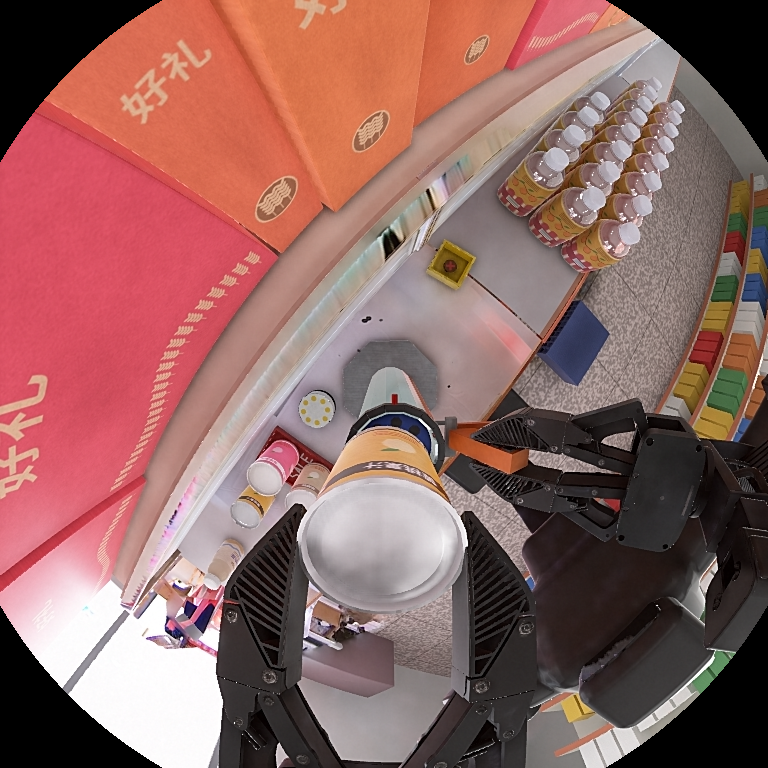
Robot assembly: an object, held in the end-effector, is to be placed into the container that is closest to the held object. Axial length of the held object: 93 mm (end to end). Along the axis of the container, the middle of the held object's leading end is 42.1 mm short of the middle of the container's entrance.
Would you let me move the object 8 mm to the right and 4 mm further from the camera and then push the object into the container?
Not yet. Tilt the object's rear end 7° further from the camera, pivoting on its leading end. Then make that move, and slide it straight in.
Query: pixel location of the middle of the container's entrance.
(395, 453)
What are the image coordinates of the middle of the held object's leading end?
(384, 472)
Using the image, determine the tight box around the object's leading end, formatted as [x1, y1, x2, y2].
[336, 425, 432, 514]
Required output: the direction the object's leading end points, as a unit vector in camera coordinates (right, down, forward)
[0.01, -0.05, 1.00]
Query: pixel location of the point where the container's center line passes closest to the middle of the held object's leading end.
(397, 478)
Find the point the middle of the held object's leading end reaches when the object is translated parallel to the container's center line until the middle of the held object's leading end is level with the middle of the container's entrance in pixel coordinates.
(384, 448)
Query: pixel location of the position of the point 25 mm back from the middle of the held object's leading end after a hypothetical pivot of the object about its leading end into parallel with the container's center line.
(384, 491)
